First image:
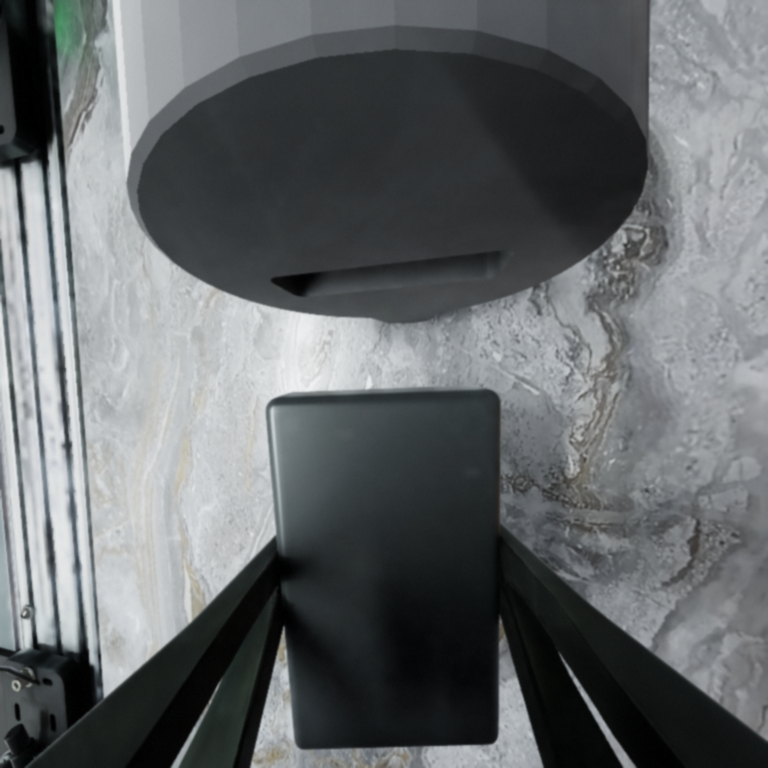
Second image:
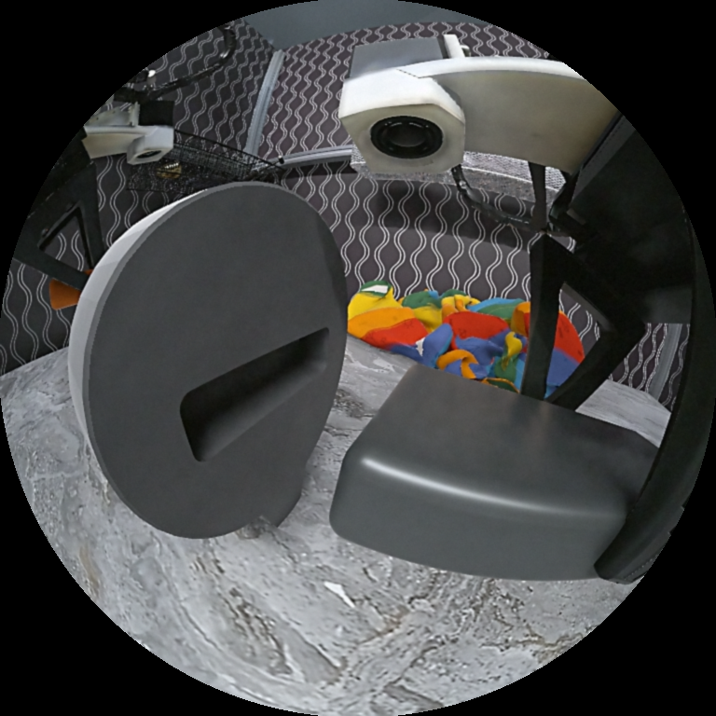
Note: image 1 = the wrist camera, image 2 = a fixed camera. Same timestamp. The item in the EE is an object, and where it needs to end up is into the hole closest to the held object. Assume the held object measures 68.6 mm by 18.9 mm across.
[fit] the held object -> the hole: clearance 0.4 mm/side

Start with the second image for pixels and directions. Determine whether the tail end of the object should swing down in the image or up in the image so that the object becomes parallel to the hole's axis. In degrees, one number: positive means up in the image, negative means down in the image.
2.8

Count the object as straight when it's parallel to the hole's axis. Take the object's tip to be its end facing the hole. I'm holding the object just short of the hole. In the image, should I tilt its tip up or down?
Down

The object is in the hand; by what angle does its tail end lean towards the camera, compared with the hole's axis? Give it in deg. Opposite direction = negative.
-1.5

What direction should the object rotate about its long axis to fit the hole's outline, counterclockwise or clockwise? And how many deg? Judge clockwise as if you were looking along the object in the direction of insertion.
10.4 degrees counterclockwise

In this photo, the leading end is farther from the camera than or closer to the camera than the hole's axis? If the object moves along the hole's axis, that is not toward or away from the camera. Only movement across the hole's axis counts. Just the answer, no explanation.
Closer

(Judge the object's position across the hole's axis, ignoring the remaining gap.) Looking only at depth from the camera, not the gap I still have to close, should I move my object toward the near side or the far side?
Toward the far side.

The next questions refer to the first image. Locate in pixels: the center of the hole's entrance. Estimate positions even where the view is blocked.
(385, 278)

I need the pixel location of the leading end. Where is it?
(382, 390)

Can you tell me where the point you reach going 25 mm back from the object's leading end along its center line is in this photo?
(385, 467)

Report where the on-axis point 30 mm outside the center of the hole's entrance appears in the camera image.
(388, 375)

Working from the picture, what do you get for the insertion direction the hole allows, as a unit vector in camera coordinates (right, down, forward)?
[-0.03, -1.00, -0.04]

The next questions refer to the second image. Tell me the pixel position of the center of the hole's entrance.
(277, 378)

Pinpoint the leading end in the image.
(384, 414)

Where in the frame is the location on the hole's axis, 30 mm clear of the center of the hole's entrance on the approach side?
(369, 407)

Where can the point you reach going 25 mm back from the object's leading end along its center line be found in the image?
(477, 443)

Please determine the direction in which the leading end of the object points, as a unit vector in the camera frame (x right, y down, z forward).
[-0.92, -0.28, 0.28]

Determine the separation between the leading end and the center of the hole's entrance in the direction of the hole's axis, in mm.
35

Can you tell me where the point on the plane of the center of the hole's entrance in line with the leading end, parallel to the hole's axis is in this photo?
(273, 380)

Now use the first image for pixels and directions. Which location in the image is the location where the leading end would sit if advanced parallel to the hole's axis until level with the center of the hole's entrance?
(378, 278)
